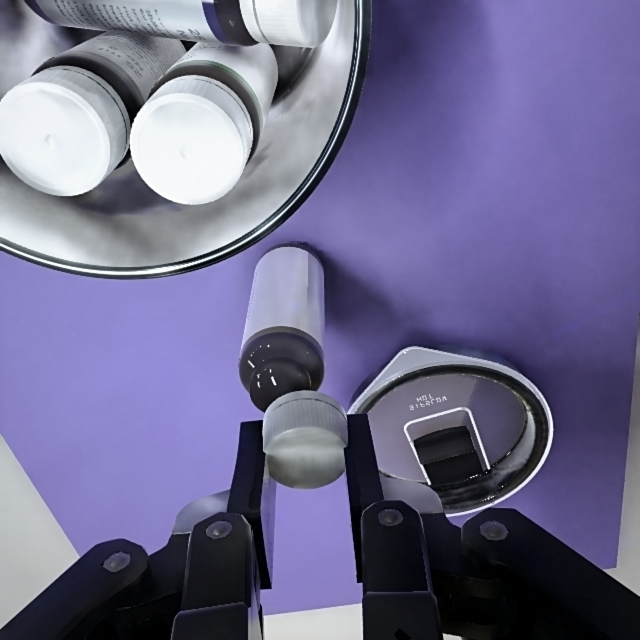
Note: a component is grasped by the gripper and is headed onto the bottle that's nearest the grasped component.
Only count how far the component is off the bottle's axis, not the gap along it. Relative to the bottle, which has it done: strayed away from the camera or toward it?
away
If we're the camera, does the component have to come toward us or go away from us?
toward us
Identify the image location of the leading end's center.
(305, 422)
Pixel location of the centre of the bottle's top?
(280, 393)
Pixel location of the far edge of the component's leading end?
(303, 452)
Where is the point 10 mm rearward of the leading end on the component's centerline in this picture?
(306, 449)
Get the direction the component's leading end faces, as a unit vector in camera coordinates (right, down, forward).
[-0.04, -0.54, 0.84]
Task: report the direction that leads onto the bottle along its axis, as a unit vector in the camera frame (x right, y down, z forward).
[-0.01, -0.54, 0.84]
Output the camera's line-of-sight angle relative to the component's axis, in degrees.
42
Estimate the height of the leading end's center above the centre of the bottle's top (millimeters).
7
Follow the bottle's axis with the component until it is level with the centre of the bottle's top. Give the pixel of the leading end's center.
(305, 404)
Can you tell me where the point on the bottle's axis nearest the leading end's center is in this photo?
(278, 411)
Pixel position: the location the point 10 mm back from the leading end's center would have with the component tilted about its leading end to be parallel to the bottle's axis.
(304, 449)
